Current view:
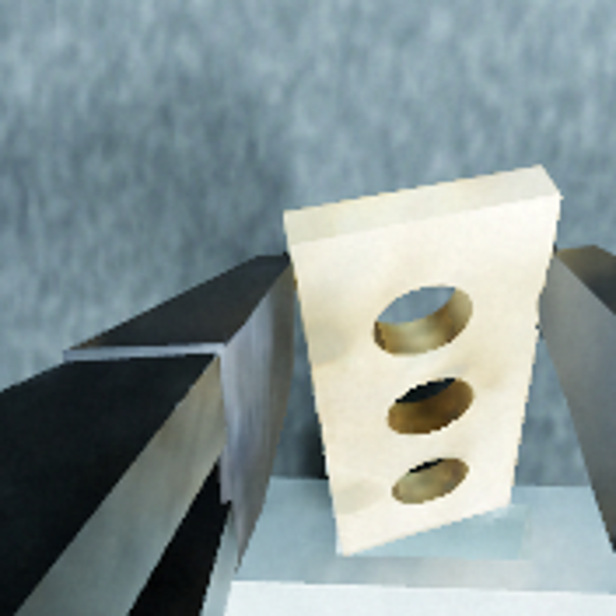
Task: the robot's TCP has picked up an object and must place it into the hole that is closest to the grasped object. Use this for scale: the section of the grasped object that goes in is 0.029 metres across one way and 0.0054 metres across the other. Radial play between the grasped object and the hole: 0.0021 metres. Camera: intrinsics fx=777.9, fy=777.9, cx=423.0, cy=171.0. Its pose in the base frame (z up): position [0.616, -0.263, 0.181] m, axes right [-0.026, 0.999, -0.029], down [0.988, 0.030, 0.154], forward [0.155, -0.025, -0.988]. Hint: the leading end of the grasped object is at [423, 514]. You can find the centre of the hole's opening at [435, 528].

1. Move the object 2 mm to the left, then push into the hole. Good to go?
No. That move goes the wrong way. Swing the object's back end 2 degrees toward the viewer, pivoting on its leading end. Turn it 19 degrees clockwise, as seen from its back end. Move the object 2 mm to the right. Then push it straight in.

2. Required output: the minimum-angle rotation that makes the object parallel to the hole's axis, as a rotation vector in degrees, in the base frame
[0, 2, 0]

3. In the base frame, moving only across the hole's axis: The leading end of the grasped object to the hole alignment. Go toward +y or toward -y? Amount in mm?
+y, 2 mm

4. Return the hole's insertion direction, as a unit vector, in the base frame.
[0.84, 0.00, -0.55]

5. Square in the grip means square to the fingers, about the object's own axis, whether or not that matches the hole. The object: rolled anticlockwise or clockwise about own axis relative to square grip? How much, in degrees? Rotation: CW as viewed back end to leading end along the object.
anticlockwise, 17 degrees

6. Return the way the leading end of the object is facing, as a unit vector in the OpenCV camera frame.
[0.00, 0.76, 0.65]

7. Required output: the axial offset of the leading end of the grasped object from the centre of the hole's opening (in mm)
5 mm

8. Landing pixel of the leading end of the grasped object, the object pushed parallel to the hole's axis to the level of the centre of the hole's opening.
[423, 528]
